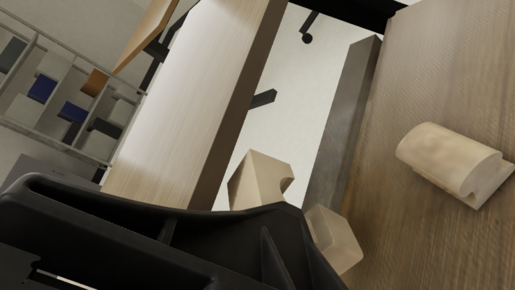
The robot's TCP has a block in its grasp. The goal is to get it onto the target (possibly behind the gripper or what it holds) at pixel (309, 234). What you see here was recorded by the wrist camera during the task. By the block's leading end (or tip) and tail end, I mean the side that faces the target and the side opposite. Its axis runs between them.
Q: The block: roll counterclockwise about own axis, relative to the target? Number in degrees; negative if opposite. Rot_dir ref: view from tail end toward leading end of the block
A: 0
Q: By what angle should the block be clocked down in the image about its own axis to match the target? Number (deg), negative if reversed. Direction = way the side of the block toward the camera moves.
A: 0
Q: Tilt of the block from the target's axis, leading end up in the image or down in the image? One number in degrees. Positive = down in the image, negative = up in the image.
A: -8
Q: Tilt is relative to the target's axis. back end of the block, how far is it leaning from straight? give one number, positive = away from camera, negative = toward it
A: +9°
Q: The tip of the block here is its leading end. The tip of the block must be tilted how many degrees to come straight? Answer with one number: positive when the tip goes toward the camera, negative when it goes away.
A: -9°
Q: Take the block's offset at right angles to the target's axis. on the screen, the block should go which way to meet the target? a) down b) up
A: a
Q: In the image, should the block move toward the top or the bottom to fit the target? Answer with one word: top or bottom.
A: bottom
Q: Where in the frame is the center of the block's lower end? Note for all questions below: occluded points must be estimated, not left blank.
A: (288, 216)
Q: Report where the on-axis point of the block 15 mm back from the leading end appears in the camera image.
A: (265, 208)
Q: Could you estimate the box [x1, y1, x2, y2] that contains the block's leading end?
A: [266, 164, 319, 279]
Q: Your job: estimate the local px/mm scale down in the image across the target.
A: 1.7
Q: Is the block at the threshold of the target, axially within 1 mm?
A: no
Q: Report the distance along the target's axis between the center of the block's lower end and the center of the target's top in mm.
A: 23.2 mm
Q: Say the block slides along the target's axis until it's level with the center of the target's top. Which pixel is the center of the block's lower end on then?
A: (315, 229)
